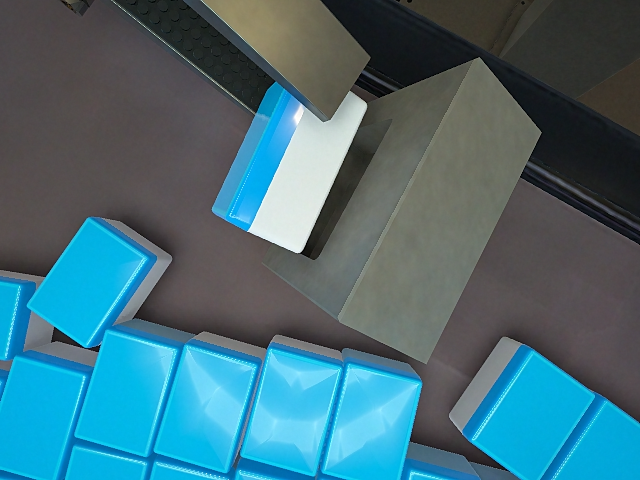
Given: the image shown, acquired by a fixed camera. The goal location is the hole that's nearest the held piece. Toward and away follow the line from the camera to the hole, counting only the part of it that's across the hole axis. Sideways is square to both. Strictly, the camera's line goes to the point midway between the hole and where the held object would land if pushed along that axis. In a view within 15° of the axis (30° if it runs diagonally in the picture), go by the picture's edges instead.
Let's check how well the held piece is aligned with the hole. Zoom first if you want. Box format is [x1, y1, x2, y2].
[180, 50, 500, 370]
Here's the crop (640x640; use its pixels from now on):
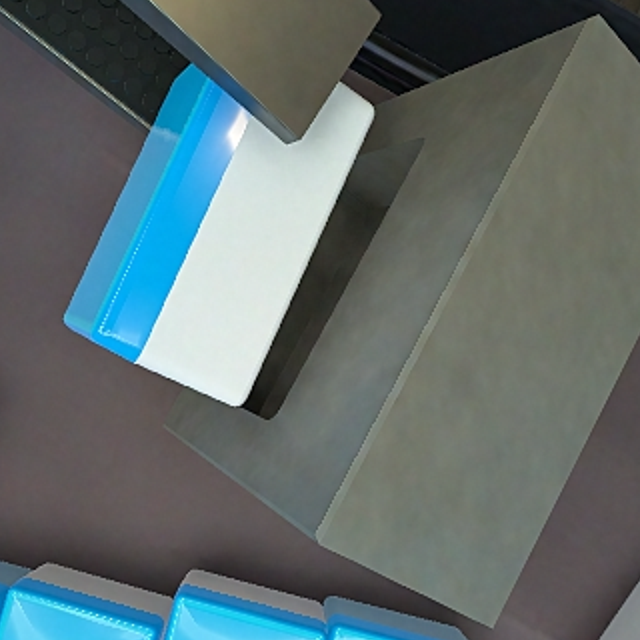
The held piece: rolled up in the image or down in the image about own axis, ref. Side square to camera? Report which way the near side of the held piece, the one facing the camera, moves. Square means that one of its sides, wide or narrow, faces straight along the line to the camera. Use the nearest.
up
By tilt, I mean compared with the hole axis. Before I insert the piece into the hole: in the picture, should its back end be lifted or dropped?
Lifted
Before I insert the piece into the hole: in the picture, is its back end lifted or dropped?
Dropped
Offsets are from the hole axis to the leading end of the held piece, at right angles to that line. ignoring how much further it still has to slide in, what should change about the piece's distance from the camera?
make it farther
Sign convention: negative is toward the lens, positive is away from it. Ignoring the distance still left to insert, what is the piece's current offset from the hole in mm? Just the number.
-1.5
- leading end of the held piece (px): x=267, y=259
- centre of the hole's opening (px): x=299, y=275
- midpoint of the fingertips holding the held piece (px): x=265, y=102
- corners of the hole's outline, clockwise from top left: x=319, y=167, x=429, y=134, x=272, y=422, x=196, y=386
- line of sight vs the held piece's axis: 71°
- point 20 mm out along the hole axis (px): x=209, y=212
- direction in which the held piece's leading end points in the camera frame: [0.82, 0.39, 0.42]
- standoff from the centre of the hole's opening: 0.0074 m
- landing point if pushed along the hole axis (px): x=299, y=281
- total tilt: 5°
